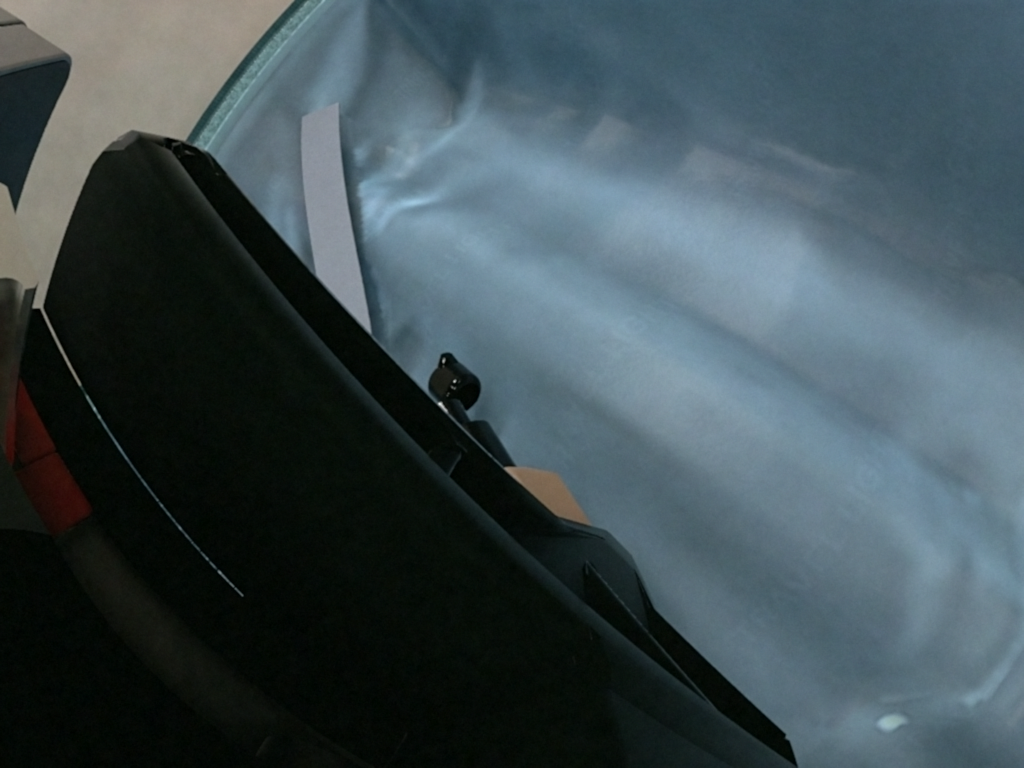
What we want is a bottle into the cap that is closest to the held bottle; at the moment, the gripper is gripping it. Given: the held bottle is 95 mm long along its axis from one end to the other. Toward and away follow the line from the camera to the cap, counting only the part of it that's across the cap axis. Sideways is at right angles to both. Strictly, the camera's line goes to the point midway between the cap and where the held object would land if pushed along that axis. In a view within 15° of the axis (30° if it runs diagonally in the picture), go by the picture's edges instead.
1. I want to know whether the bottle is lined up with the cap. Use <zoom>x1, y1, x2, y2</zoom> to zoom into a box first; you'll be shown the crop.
<zoom>350, 330, 500, 480</zoom>
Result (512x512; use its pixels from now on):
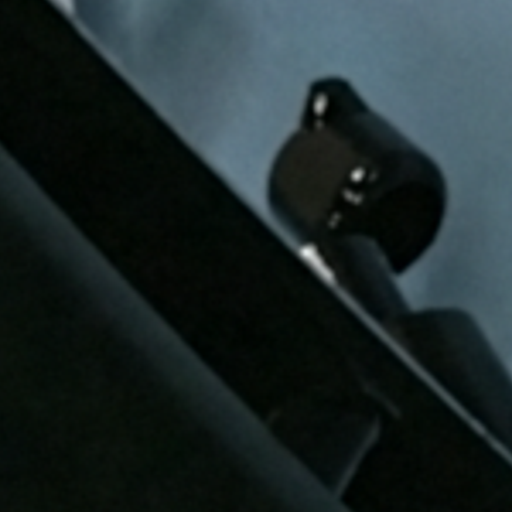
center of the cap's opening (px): (395, 232)
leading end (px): (318, 276)
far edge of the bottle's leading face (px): (342, 294)
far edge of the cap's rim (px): (420, 258)
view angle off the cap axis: 52°
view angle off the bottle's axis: 64°
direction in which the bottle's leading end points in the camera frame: [-0.51, -0.75, 0.42]
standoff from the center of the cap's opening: 5 mm
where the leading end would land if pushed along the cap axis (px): (289, 247)
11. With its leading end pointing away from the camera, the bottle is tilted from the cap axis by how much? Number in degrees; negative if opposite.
-11
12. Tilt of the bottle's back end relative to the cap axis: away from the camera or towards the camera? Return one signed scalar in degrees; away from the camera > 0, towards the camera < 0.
11
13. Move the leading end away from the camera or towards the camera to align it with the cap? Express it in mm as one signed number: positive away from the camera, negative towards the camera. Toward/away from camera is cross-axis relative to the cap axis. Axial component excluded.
9
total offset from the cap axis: 12 mm
